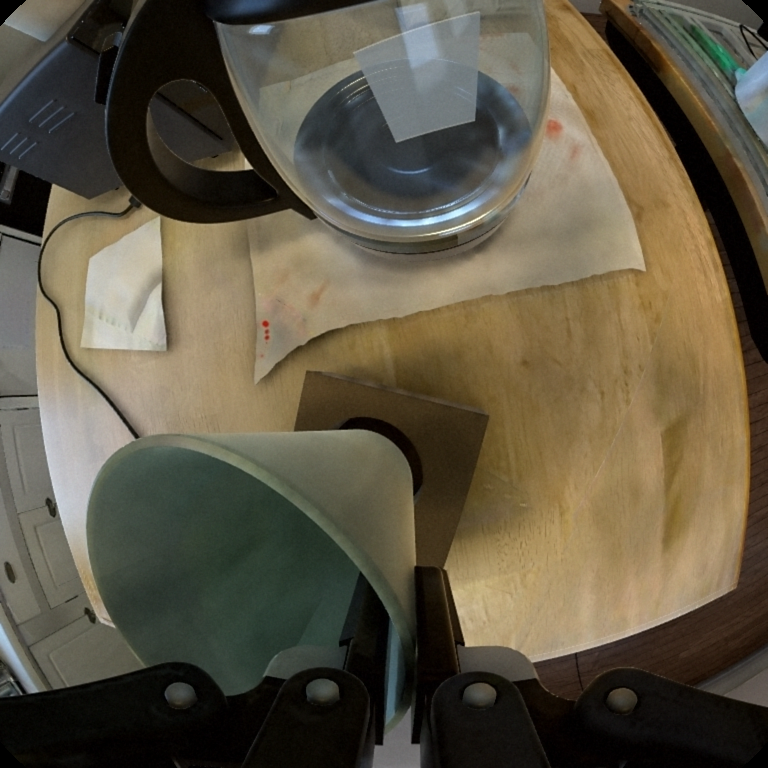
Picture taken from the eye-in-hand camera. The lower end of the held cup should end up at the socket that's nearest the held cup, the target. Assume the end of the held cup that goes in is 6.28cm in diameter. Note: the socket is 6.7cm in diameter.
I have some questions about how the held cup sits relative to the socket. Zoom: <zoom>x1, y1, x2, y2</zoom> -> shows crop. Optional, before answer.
<zoom>170, 360, 490, 680</zoom>
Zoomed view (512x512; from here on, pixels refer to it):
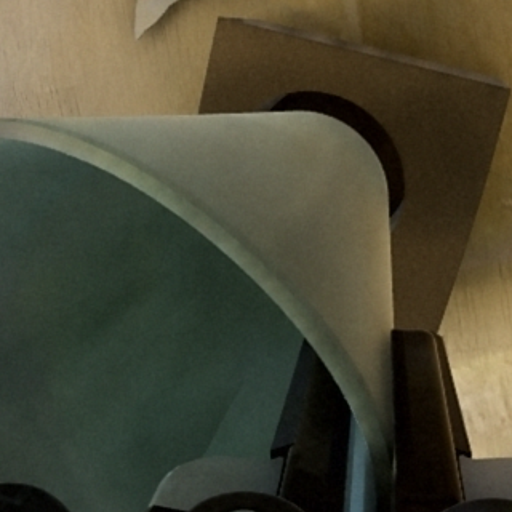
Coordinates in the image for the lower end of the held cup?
[304, 193]
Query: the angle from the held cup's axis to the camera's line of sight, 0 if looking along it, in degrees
22
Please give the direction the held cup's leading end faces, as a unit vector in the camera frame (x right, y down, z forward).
[0.19, -0.02, 0.98]
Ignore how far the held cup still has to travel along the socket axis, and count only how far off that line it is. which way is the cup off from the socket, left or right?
right
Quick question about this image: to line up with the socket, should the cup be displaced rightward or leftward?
It should be displaced leftward.
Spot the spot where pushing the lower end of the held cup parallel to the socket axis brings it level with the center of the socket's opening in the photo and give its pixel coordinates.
[318, 179]
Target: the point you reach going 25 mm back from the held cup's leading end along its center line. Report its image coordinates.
[282, 217]
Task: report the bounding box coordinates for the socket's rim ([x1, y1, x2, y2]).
[223, 90, 404, 270]
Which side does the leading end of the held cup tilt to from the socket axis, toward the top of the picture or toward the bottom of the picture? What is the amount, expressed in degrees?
1° up
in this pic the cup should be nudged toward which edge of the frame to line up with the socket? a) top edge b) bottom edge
b
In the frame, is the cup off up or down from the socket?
up
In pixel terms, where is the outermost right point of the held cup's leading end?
[388, 197]
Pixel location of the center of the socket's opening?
[310, 184]
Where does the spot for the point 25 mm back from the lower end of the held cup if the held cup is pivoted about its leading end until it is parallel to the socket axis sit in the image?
[282, 216]
